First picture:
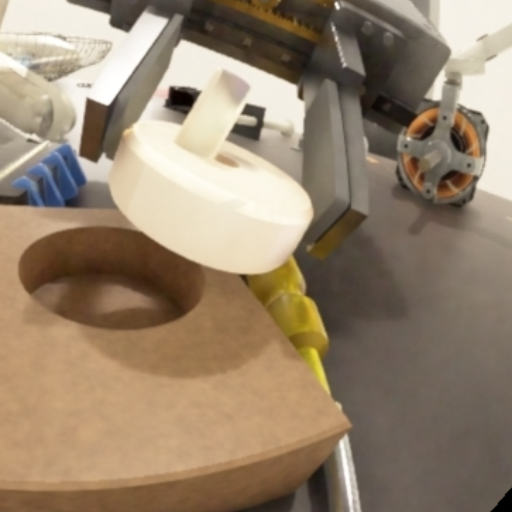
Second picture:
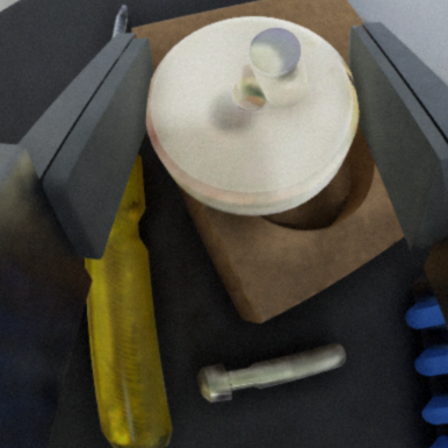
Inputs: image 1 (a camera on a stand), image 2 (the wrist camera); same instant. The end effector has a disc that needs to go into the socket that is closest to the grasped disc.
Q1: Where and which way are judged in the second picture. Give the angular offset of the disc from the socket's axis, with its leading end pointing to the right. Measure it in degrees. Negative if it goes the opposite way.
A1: 14
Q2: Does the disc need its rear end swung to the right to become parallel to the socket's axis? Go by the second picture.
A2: Yes
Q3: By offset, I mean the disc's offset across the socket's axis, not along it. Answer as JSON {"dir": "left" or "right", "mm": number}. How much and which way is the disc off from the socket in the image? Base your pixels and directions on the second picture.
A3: {"dir": "left", "mm": 16.6}
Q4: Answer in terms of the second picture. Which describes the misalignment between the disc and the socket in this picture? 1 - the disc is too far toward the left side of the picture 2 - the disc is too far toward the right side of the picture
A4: 1
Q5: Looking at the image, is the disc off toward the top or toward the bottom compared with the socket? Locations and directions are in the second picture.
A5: It's off toward the bottom of the image.
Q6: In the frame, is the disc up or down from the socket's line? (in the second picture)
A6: It's down from the line in the frame.
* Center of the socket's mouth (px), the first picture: [113, 267]
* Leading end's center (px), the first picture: [200, 213]
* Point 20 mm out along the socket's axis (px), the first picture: [122, 185]
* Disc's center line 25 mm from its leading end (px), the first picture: [249, 98]
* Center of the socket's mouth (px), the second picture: [301, 150]
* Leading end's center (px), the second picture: [253, 122]
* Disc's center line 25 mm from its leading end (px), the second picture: [248, 50]
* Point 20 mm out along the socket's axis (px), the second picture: [331, 115]
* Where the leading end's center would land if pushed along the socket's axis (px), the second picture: [238, 151]
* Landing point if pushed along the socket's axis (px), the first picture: [186, 280]
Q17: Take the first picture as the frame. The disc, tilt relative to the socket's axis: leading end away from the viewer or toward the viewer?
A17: Away
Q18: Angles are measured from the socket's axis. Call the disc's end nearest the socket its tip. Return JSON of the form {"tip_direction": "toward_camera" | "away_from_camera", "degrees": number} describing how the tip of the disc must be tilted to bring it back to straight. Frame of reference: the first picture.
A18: {"tip_direction": "toward_camera", "degrees": 2}
